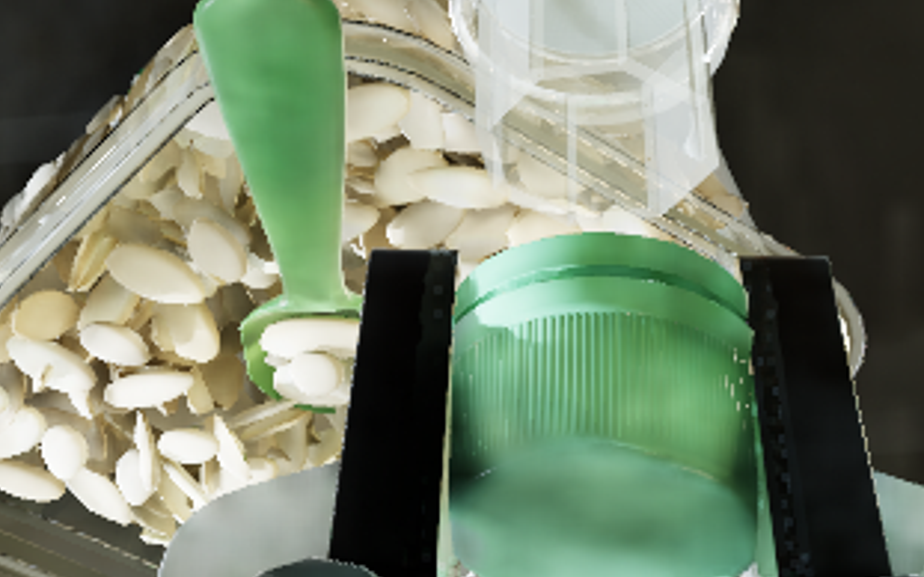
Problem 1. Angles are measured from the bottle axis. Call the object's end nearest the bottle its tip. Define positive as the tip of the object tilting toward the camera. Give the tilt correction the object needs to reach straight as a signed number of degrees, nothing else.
-4.6
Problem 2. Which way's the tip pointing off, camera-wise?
Toward the camera.
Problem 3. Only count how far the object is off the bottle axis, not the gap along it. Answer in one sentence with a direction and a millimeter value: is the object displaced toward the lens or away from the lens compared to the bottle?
It is displaced 7 mm away from the lens.
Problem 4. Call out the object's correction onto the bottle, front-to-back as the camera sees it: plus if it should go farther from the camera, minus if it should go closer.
-7 mm
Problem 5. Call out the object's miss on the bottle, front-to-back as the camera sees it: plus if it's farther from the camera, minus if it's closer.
+7 mm
